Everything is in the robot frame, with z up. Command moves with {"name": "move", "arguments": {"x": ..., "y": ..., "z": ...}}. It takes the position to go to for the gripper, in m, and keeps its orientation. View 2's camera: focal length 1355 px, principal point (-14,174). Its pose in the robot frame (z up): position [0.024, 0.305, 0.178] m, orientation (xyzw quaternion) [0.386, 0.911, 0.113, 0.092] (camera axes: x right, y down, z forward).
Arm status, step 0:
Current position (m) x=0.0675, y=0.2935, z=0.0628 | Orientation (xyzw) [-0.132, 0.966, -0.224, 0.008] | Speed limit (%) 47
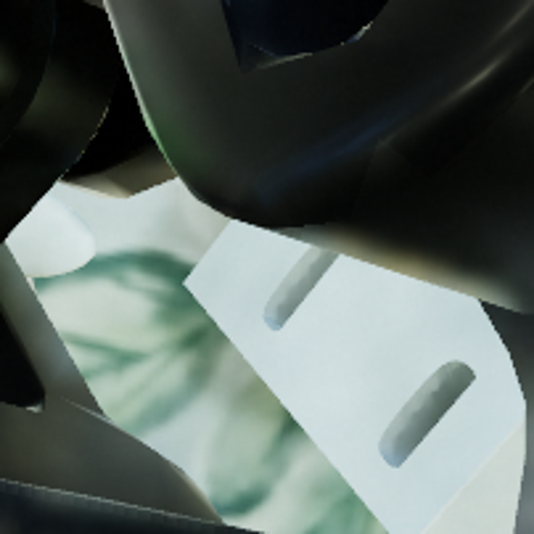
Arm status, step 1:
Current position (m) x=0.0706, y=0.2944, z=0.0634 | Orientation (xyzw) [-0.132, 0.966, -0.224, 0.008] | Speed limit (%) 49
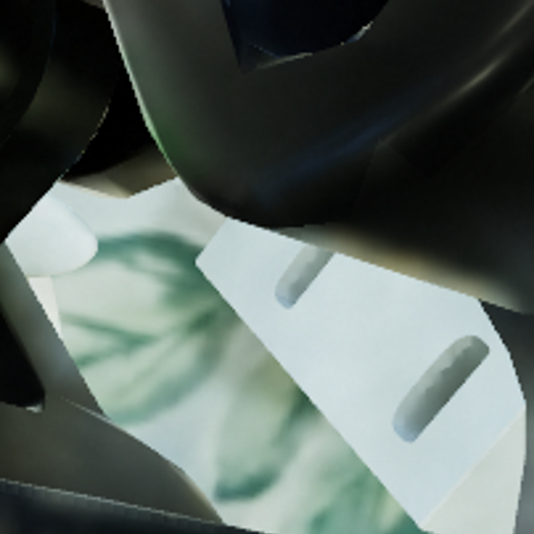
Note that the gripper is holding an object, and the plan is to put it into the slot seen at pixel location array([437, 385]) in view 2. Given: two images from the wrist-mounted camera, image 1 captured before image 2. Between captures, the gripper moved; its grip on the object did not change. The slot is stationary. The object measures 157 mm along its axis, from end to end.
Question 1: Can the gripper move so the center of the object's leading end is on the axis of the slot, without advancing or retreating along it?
{"name": "move", "arguments": {"x": 0.0662, "y": 0.2981, "z": 0.0706}}

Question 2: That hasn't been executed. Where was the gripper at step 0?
x=0.0675, y=0.2935, z=0.0628

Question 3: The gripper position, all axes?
x=0.0706, y=0.2944, z=0.0634
